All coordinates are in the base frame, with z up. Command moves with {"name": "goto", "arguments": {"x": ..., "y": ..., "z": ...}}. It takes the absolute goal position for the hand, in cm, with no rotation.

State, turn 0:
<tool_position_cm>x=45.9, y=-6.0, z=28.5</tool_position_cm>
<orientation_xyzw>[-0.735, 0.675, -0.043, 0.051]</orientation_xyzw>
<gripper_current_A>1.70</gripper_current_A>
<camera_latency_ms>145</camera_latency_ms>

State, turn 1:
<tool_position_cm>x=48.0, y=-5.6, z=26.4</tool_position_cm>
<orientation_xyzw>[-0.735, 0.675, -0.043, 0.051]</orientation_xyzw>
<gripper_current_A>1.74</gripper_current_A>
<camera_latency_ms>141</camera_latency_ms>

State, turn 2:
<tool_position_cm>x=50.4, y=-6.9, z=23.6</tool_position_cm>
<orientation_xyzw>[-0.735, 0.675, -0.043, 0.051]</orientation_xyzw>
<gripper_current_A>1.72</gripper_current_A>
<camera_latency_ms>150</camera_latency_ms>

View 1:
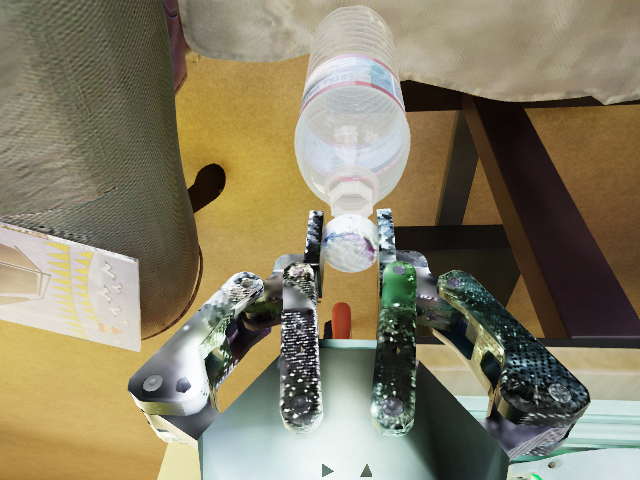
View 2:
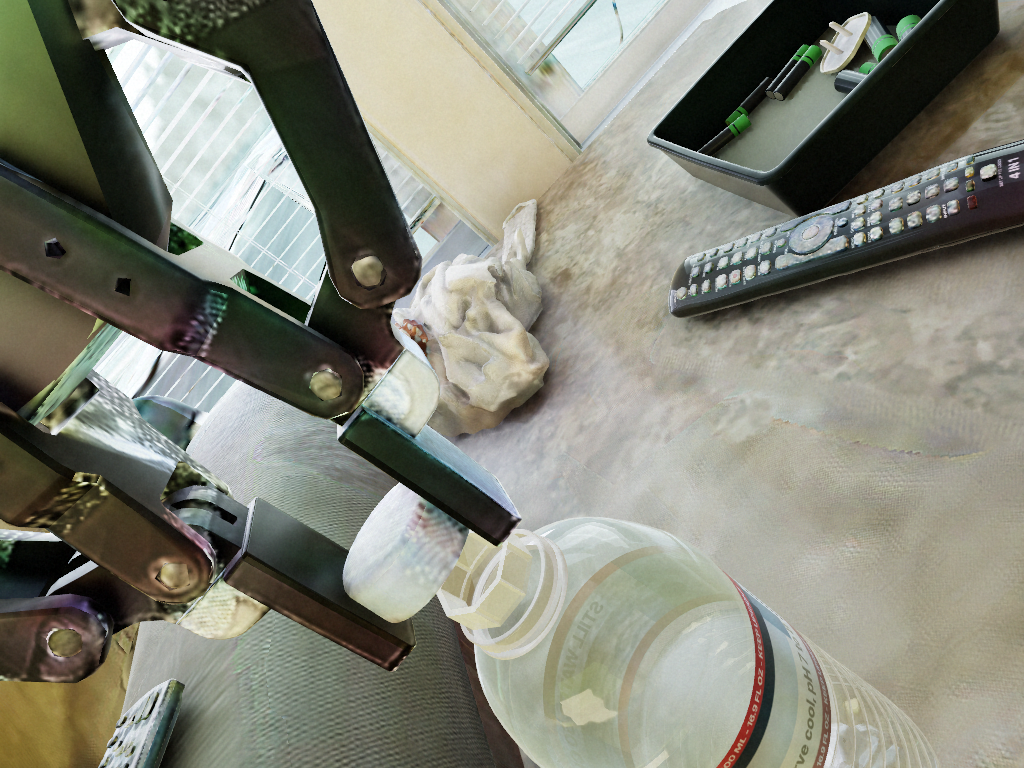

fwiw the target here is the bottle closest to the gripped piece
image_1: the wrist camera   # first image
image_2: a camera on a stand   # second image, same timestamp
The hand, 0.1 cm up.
{"name": "goto", "arguments": {"x": 50.4, "y": -6.9, "z": 23.7}}
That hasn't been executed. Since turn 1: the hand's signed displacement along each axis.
x=2.4, y=-1.3, z=-2.8
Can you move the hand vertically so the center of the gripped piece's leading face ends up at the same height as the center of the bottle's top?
{"name": "goto", "arguments": {"x": 50.4, "y": -6.9, "z": 22.2}}
